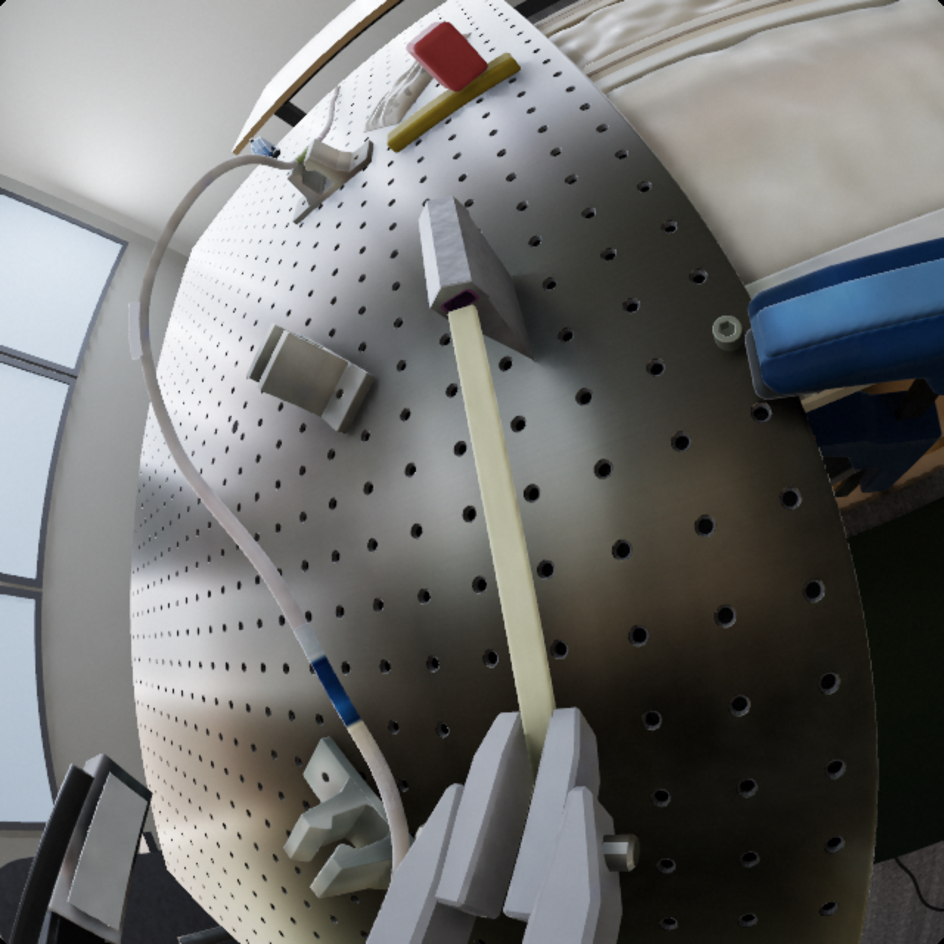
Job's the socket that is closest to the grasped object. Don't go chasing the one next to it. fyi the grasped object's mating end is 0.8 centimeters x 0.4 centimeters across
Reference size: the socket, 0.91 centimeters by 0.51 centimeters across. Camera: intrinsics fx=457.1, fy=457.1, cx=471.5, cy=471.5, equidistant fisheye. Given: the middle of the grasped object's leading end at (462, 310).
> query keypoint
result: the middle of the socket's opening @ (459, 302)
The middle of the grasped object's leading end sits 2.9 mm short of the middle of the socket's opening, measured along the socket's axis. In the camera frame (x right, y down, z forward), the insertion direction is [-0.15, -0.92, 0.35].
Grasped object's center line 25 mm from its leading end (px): (477, 386)
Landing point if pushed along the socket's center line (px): (460, 303)
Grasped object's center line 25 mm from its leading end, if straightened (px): (475, 383)
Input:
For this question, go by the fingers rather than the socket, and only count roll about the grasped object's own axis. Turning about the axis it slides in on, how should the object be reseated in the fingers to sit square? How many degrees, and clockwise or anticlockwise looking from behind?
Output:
13 degrees anticlockwise
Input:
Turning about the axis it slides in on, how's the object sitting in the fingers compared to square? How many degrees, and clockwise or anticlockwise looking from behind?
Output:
13 degrees clockwise
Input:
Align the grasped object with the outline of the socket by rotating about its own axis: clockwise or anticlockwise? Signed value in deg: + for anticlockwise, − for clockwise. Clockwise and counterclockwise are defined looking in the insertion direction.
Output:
18
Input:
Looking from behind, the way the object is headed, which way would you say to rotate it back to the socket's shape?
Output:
Counterclockwise.
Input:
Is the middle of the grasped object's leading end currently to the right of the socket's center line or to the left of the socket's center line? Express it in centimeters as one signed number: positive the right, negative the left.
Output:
0.02
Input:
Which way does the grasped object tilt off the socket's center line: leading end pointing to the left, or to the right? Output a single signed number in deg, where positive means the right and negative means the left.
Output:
-1
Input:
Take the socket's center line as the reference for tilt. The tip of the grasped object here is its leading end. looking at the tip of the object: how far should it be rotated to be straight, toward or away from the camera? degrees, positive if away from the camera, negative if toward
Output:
+5°
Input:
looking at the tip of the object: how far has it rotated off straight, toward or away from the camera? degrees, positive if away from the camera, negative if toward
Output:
-5°
